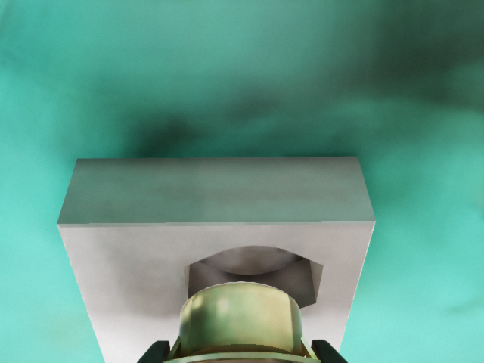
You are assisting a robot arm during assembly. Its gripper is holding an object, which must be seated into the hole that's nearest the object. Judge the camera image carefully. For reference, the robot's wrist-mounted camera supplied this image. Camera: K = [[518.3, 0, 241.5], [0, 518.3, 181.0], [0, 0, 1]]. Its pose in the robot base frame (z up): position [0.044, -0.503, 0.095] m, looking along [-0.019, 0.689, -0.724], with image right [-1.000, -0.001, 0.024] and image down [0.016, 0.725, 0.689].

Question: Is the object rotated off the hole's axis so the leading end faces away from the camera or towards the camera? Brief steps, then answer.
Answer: If it were straight, the object would be seen about 57° from end-on
It's seen about 62° from end-on
Its rear end leans 62 - 57 = 5° away from the camera, so its leading end points towards the camera
Answer: towards

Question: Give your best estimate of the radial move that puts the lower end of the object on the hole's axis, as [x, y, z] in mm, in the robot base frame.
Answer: [-2.9, -2.2, 0.0]

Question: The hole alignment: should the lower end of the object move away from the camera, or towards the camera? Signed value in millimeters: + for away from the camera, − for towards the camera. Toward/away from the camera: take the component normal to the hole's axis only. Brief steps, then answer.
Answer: Leading end at [240, 306], hole at [252, 285]
Gap along the axis ≈ 4.0 mm
Pushed straight in, it lands at [239, 291]
Its miss has a component of 5.3 px away from the camera
Scale that way ≈ 2.57 px/mm
Offset = 5.3 / 2.57 = 2.1 mm
Answer: -2.1

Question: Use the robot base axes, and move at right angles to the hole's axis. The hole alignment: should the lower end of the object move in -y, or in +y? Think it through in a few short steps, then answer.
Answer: Move right ≈ 3.0 mm, along [-1.00, -0.03, 0.00]
Move away from the camera ≈ -2.1 mm, along [-0.03, 1.00, 0.00]
y: 3.0 × -0.03 + -2.1 × 1.0 = -2.2 mm
Answer: -y

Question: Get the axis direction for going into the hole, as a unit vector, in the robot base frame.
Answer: [0.00, 0.00, -1.00]

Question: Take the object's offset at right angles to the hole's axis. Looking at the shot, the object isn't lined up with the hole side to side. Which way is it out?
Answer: Left

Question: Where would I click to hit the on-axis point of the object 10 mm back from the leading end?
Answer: [240, 350]

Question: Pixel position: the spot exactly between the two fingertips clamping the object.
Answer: [240, 361]

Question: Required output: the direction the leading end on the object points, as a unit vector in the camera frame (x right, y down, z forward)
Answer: [-0.02, -0.75, 0.66]

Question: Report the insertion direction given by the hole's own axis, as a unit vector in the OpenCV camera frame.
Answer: [-0.02, -0.69, 0.72]
